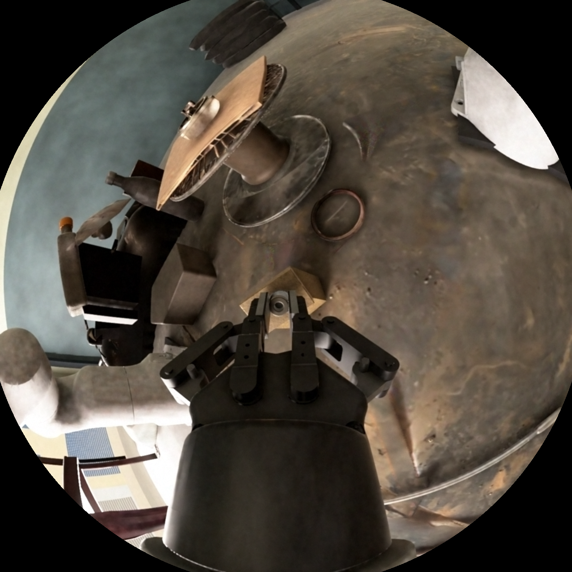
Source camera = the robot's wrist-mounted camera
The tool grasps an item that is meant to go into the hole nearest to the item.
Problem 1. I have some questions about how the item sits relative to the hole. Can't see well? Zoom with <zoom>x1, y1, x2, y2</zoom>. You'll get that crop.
<zoom>220, 240, 320, 340</zoom>
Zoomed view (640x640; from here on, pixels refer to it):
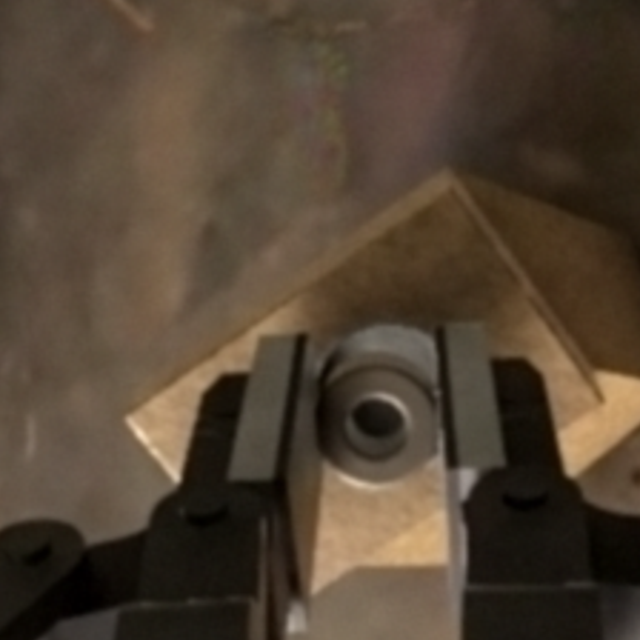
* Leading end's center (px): (379, 410)
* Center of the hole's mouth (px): (391, 398)
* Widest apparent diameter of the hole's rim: 153 px
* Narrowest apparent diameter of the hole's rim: 143 px
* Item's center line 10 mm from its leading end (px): (376, 426)
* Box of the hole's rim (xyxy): [314, 325, 468, 469]
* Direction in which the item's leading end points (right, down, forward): [0.00, -0.13, 0.99]
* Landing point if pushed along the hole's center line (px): (379, 399)
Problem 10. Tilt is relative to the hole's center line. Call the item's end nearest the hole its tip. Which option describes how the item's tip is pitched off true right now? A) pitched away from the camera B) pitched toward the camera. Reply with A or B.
A
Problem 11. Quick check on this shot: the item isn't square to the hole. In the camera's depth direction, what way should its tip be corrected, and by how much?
Toward the camera, 7°
